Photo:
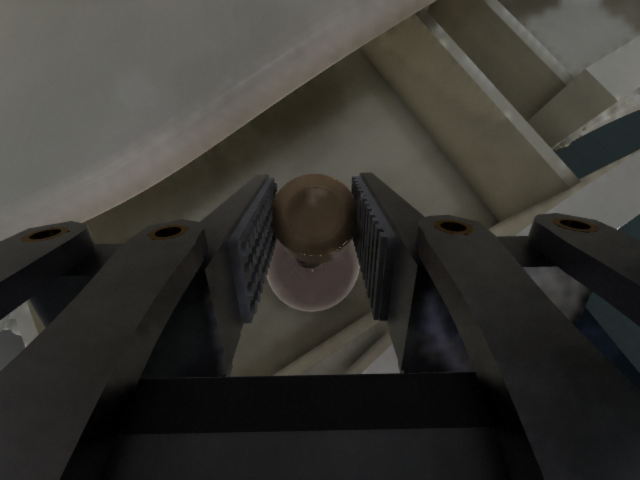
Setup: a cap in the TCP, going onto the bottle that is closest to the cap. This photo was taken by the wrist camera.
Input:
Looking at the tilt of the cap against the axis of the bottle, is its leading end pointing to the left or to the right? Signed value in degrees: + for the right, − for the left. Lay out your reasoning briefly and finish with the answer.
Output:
Leading end at [315, 225]
10 mm back along its center line: [314, 217]
If it were straight, that would be at [314, 217]
The difference has a component of 0.6 px to the right
At about 2.91 px/mm, that's 0.6 / 2.91 = 0.2 mm
Its top leans asin(0.2 / 10) = 1° that way, so its leading end points to the left
Answer: -1

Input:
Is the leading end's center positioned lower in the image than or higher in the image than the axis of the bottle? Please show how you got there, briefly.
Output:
Leading end at [315, 225], bottle at [306, 243]
Gap along the axis ≈ 59.2 mm
Pushed straight on, it lands at [319, 253]
Its miss has a component of 9.8 px toward the bottom of the picture
Scale that way ≈ 1.68 px/mm
Offset = 9.8 / 1.68 = 5.8 mm
Answer: Lower
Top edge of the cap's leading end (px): [315, 190]
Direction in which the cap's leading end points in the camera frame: [0.00, 0.24, 0.97]
